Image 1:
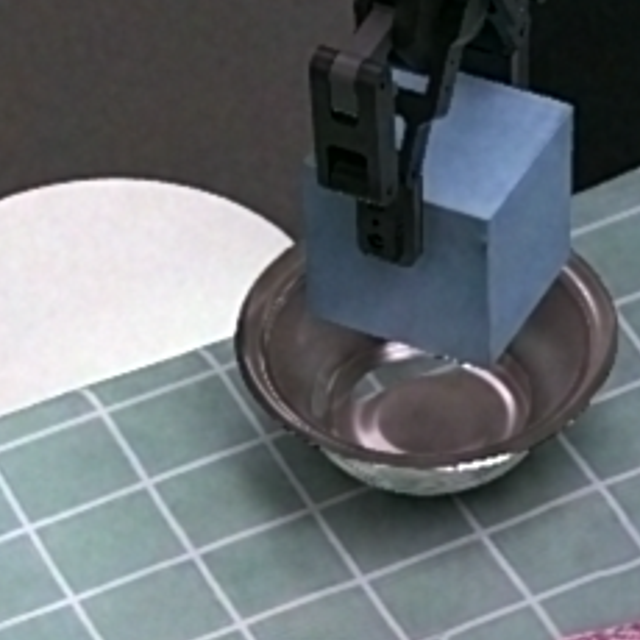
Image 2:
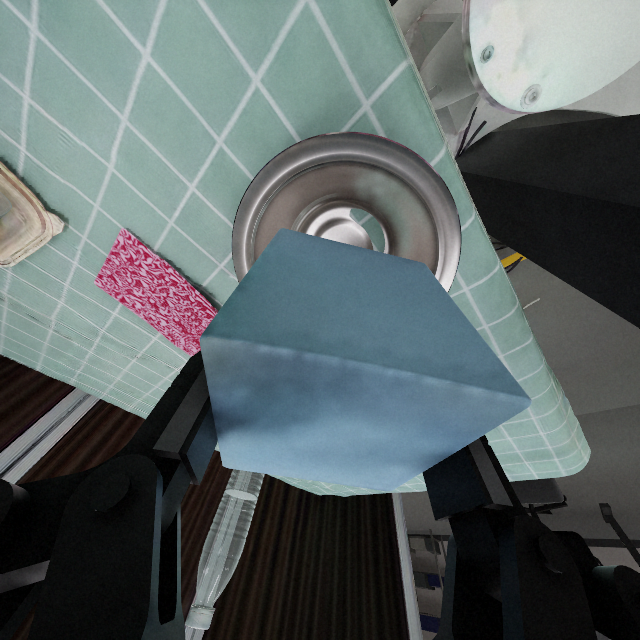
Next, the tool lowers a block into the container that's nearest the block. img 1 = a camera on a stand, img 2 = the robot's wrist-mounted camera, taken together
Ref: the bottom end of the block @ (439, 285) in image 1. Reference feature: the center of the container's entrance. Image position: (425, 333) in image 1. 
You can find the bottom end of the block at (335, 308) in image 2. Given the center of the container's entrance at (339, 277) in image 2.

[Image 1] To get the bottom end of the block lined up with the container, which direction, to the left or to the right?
Left
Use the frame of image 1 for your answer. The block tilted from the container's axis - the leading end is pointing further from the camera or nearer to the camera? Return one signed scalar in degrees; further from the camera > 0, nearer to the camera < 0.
-3
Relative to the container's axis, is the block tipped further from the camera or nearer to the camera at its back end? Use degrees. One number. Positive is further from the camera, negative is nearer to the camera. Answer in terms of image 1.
3
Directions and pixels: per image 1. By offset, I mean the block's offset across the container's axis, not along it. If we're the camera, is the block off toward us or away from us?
toward us
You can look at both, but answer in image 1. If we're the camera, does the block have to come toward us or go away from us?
away from us
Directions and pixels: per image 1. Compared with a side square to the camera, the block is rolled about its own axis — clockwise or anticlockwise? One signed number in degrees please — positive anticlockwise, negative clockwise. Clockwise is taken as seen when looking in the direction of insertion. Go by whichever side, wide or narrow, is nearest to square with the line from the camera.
-26
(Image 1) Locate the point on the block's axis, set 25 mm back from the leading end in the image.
(439, 231)
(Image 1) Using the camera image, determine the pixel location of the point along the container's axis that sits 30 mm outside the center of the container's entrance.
(424, 273)
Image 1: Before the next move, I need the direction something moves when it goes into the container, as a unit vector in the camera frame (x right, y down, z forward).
[0.10, 0.68, 0.72]
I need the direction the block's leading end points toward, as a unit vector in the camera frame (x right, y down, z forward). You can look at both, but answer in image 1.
[0.08, 0.72, 0.69]
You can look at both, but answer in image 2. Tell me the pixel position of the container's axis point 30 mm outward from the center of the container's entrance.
(336, 304)
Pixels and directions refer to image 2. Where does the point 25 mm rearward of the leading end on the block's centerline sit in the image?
(334, 340)
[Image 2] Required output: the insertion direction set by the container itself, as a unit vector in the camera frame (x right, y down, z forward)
[0.12, -0.62, 0.78]
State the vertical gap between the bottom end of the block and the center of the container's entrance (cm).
2.58
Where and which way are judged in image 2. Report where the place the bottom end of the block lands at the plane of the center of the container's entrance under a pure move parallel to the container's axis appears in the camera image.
(337, 285)
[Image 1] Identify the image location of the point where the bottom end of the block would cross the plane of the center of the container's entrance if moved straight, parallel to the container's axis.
(440, 337)
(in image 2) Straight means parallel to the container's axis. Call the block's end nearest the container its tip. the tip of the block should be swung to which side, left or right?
right
